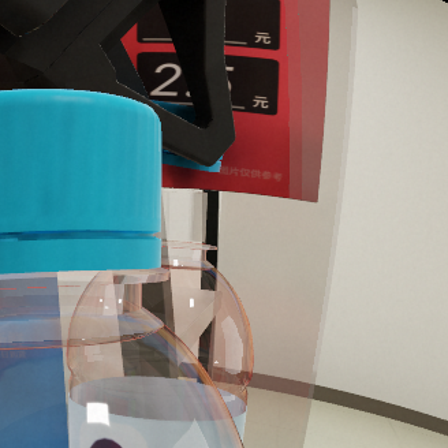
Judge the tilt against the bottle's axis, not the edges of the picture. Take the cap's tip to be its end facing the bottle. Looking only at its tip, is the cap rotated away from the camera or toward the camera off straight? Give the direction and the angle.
Away from the camera, 10°
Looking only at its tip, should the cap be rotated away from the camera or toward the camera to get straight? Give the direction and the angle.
Toward the camera, 10°
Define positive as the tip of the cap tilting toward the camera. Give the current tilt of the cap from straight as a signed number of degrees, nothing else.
-10
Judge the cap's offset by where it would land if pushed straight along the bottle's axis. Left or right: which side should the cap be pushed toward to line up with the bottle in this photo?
left
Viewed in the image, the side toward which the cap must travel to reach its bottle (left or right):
Left
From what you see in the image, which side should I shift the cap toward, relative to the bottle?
The left
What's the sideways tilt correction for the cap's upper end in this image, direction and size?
Left, 8°
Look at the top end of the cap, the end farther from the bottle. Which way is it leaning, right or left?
Right
